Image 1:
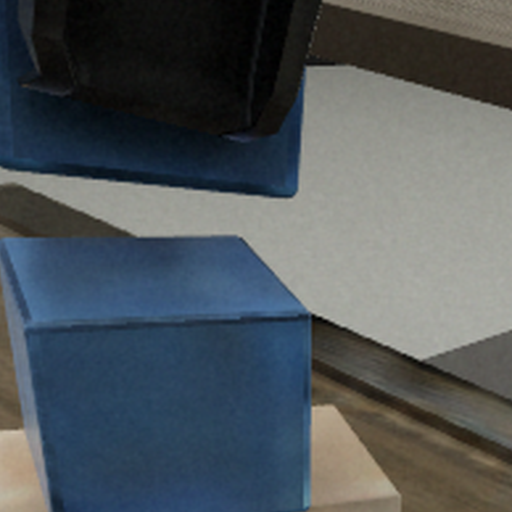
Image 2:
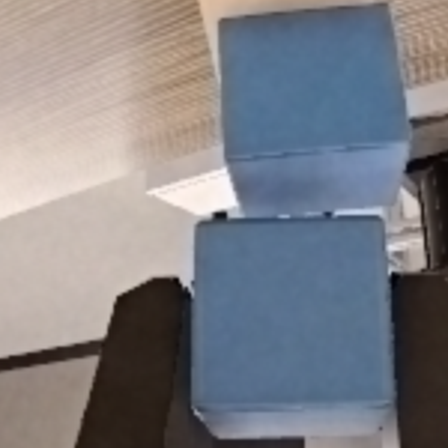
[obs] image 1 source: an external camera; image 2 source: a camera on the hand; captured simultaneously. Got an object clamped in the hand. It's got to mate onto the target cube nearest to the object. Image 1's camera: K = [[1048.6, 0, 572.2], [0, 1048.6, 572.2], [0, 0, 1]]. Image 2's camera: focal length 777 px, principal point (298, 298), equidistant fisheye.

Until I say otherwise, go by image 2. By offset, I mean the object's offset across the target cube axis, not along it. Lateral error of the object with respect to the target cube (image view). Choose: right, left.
Left
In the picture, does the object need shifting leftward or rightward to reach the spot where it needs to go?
It needs shifting rightward.
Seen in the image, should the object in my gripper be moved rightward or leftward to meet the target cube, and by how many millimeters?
Rightward, 6 mm
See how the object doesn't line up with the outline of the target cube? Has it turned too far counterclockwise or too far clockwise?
clockwise
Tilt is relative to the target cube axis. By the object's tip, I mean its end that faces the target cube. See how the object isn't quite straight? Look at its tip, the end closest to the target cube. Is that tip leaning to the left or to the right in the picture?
Right
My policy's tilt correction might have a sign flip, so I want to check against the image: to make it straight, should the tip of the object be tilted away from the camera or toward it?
The tip should be tilted toward the camera.
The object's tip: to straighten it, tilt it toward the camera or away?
Toward, by 5°.
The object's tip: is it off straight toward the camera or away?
Away, by 5°.
